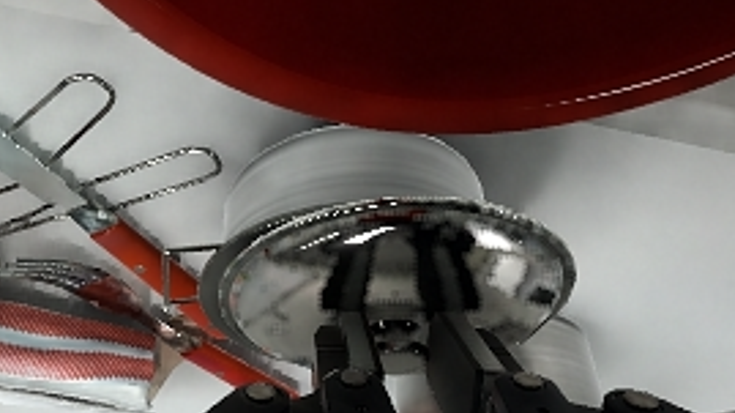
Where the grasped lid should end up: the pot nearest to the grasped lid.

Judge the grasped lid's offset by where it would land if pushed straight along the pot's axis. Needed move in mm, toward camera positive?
-19.2 mm

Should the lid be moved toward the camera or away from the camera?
away from the camera
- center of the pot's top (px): (355, 305)
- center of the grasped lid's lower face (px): (389, 298)
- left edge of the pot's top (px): (202, 314)
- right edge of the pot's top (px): (523, 295)
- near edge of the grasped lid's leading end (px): (385, 193)
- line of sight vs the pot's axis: 61°
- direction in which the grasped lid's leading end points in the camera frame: [0.03, -0.83, 0.56]
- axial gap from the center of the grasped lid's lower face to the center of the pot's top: 9.2 mm
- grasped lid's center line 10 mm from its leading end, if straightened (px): (392, 331)
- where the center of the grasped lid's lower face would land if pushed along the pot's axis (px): (386, 271)
